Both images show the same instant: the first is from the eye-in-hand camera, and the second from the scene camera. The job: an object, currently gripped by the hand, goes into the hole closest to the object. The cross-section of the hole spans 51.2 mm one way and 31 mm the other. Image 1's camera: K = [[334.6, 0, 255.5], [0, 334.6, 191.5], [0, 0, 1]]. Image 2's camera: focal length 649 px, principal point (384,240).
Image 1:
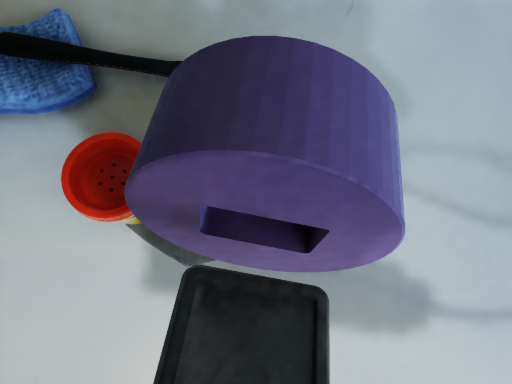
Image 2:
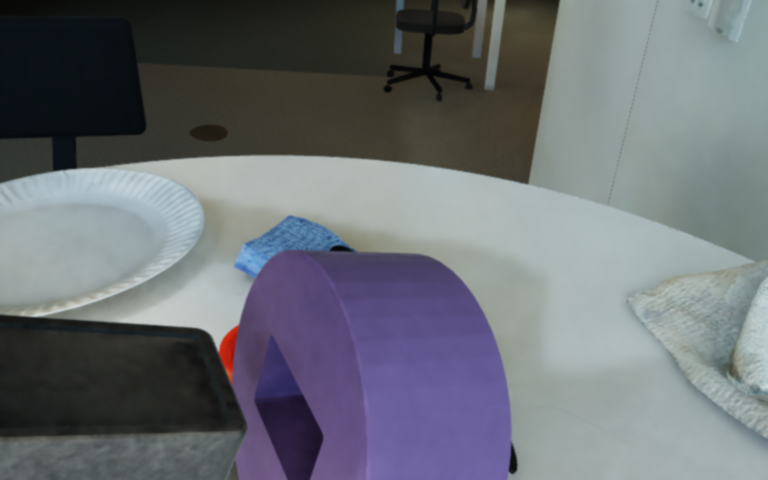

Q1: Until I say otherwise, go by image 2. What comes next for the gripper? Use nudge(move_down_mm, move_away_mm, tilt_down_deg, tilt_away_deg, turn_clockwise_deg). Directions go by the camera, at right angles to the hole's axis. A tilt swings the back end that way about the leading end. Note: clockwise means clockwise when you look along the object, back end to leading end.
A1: nudge(3.5, 3.7, 5, 5, 0)
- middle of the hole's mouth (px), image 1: (259,231)
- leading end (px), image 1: (252,288)
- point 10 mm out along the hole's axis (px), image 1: (256,254)
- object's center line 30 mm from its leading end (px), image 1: (240,378)
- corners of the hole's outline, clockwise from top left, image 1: (199,204), (330,230), (308,254), (200,233)
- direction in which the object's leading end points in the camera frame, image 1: [0.13, -0.80, 0.59]
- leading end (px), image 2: (215,412)
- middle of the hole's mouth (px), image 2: (284,415)
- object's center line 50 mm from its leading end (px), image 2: (39,413)
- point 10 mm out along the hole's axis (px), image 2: (256,419)
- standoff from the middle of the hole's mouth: 25 mm
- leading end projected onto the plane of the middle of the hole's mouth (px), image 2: (288,404)
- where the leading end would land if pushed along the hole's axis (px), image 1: (261,227)

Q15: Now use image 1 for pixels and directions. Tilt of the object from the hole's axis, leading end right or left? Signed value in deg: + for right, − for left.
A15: -1
